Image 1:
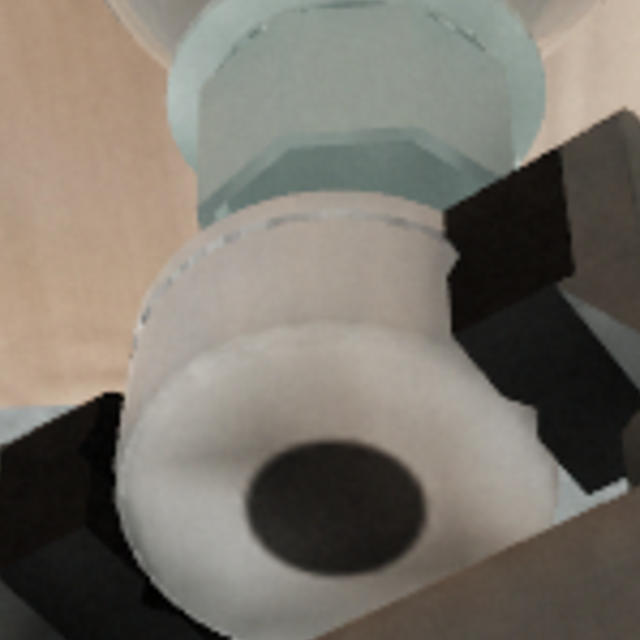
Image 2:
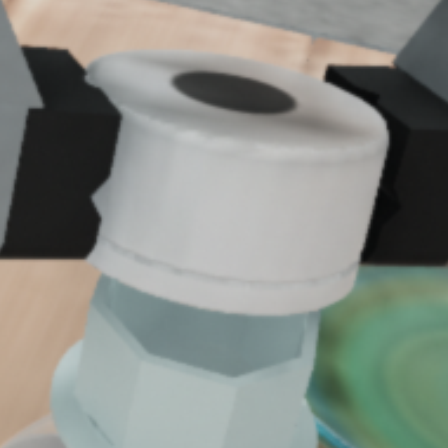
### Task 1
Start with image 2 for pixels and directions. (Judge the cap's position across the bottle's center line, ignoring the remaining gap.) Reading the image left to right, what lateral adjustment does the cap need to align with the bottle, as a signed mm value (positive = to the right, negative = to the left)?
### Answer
+1.9 mm
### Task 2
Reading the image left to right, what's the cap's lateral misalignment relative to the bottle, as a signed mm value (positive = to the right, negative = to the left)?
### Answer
-1.9 mm
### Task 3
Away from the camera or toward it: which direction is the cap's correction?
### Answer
Away from the camera.
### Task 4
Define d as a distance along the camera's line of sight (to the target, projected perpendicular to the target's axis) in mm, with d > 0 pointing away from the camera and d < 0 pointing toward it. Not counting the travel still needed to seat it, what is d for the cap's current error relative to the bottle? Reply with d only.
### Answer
-2.6
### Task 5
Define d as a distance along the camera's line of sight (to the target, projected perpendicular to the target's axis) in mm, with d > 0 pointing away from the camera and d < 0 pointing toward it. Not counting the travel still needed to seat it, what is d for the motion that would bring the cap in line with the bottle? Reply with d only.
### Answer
2.6
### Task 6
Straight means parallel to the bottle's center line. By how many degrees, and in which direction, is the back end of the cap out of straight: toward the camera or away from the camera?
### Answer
12.0°, away from the camera
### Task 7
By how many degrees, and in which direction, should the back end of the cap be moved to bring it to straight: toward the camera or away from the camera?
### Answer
12.0°, toward the camera
